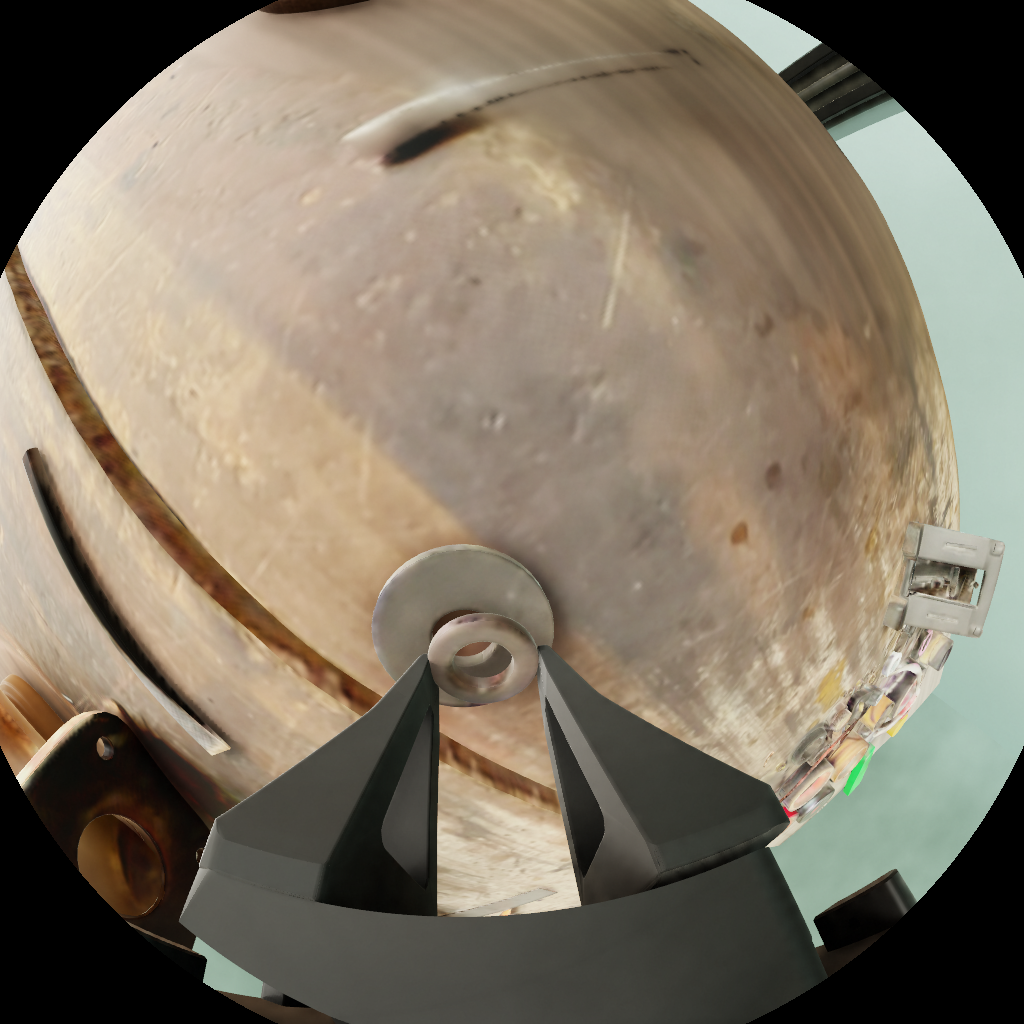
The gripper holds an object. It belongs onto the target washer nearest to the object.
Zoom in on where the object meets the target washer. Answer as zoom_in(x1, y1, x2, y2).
zoom_in(320, 430, 710, 820)
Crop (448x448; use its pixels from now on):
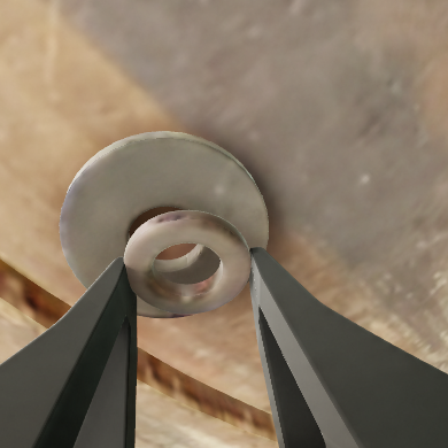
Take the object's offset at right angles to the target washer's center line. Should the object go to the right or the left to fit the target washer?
It should go to the left.
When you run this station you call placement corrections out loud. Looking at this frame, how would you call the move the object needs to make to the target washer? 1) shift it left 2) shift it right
1
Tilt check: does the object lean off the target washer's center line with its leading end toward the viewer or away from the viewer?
Toward
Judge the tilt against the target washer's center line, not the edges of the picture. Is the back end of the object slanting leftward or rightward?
It slants leftward.
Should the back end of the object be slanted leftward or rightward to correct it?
It should be slanted rightward.
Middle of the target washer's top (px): [165, 240]
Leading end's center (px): [187, 259]
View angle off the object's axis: 43°
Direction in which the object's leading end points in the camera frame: [-0.09, -0.36, 0.93]
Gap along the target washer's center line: 8 mm
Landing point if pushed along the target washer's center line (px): [184, 242]
